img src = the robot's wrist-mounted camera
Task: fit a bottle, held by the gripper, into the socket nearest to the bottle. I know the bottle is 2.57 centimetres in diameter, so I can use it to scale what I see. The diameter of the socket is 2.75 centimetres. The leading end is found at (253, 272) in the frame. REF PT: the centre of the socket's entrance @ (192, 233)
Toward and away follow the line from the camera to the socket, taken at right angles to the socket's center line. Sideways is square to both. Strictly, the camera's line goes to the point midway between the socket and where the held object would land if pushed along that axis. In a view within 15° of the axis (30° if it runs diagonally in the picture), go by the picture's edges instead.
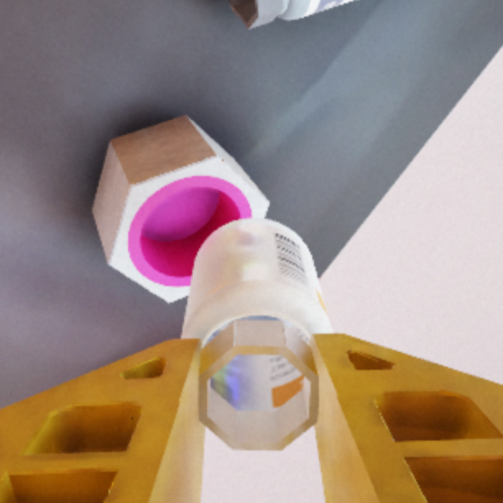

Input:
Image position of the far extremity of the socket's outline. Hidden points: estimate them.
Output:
(213, 267)
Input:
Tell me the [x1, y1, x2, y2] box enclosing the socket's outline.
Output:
[140, 186, 241, 276]
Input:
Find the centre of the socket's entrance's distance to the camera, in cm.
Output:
15.6 cm
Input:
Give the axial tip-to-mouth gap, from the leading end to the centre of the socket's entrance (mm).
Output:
30.8 mm
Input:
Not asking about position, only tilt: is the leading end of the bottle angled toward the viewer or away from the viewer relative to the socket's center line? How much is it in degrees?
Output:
away, 20°
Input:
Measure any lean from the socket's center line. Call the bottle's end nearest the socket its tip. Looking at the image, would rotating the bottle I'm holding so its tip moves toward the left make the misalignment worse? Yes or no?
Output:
No
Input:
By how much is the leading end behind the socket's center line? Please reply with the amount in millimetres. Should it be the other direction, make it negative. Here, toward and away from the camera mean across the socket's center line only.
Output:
-5.9
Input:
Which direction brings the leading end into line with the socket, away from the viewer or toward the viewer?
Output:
away
